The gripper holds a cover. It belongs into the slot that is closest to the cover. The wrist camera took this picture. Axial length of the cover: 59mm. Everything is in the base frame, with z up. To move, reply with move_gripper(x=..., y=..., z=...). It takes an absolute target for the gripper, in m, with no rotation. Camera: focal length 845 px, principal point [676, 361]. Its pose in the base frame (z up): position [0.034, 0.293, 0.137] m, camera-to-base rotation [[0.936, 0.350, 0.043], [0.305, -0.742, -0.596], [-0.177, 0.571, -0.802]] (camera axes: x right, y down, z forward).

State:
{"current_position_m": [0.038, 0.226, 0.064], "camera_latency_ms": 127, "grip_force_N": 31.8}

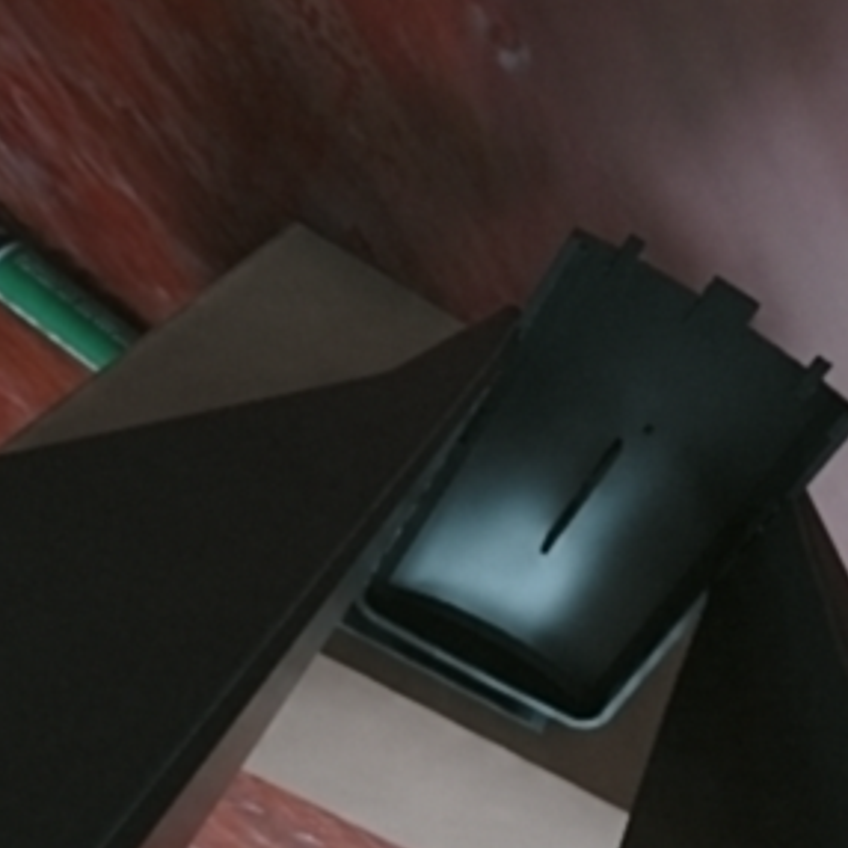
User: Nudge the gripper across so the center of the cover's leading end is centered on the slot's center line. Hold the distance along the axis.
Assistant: move_gripper(x=0.029, y=0.228, z=0.062)
